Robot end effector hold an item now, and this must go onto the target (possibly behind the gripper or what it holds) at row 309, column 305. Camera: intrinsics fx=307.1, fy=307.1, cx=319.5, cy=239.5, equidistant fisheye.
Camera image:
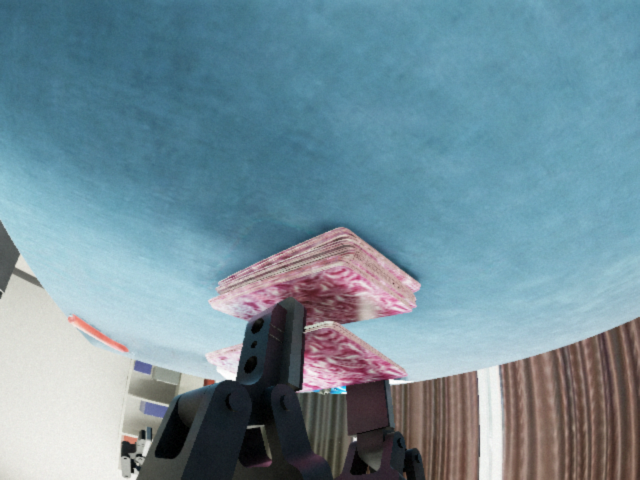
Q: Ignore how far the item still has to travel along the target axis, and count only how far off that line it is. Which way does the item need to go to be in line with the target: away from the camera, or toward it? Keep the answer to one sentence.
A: It needs to go toward the camera.
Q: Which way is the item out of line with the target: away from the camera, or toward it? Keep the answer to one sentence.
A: It is out of line away from the camera.
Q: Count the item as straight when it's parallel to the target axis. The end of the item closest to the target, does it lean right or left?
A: It leans right.
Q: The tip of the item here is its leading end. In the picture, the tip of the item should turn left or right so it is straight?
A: left
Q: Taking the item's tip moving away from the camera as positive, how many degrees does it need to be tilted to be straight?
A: -11°
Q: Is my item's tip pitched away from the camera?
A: Yes.
